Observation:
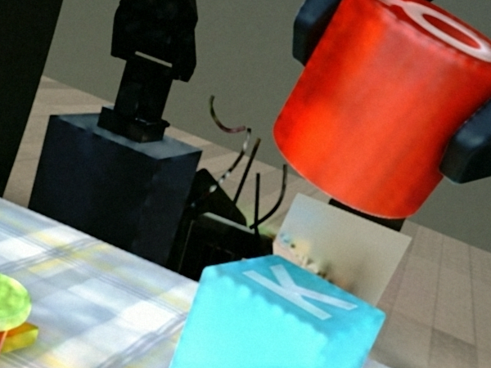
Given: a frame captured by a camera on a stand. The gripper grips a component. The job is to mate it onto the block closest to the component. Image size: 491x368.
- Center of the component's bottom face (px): (345, 166)
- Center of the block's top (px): (298, 290)
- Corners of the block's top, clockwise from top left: (201, 265), (276, 252), (389, 313), (327, 340)
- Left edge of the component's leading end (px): (273, 124)
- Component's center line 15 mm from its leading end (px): (391, 95)
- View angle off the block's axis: 71 degrees
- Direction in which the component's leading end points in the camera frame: [-0.39, 0.71, 0.58]
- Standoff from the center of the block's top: 27 mm
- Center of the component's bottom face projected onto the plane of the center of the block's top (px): (293, 293)
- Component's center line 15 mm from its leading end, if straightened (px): (377, 86)
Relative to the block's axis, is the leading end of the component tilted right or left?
Left
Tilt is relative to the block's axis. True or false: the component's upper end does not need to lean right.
true
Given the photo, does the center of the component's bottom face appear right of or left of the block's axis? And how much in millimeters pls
1 mm left
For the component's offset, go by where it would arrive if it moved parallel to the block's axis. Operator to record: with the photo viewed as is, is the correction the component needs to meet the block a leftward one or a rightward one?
Rightward
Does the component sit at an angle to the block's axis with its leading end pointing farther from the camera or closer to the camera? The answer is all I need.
Farther
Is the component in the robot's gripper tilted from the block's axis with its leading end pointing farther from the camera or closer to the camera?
Farther
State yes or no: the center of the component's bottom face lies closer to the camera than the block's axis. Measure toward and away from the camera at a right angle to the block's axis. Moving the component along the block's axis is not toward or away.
Yes
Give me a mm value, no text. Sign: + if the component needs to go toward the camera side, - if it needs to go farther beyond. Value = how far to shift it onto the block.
-3
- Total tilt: 18 degrees
